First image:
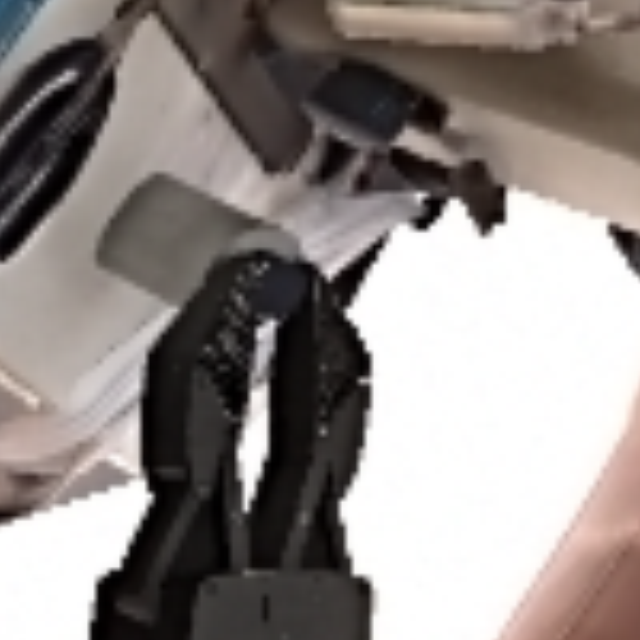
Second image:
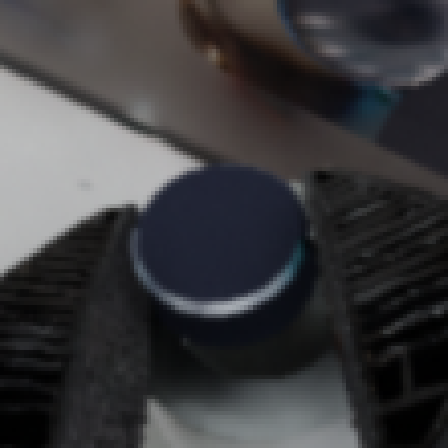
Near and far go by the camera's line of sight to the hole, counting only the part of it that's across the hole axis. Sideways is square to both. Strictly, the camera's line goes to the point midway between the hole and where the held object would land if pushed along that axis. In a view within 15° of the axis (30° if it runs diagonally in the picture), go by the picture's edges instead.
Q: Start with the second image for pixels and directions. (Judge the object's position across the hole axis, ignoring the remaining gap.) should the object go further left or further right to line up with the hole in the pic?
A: further right

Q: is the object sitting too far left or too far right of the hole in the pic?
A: too far left

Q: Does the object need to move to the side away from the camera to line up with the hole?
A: No

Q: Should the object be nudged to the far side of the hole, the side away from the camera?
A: No
